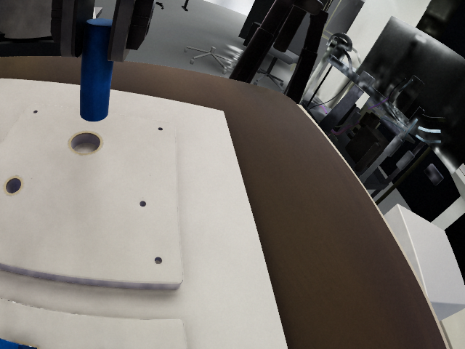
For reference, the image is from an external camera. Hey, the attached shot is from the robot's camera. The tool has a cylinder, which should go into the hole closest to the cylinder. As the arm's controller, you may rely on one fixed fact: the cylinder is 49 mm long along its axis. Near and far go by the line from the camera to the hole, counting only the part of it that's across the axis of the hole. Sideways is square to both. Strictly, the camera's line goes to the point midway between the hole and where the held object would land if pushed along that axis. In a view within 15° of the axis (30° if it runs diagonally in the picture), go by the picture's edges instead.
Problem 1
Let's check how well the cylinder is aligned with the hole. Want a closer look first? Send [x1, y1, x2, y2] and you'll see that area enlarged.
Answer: [30, 0, 240, 210]
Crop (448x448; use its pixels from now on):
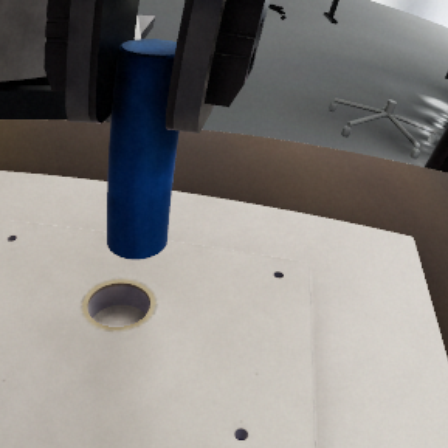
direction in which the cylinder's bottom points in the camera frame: [-0.36, 0.67, 0.65]
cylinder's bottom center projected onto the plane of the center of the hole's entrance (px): [136, 304]
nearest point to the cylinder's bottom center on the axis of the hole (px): [118, 241]
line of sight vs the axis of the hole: 49 degrees
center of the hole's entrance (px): [118, 303]
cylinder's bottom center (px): [137, 242]
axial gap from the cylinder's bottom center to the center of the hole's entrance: 2.0 cm
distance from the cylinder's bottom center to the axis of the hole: 0.5 cm
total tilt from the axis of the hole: 1 degree
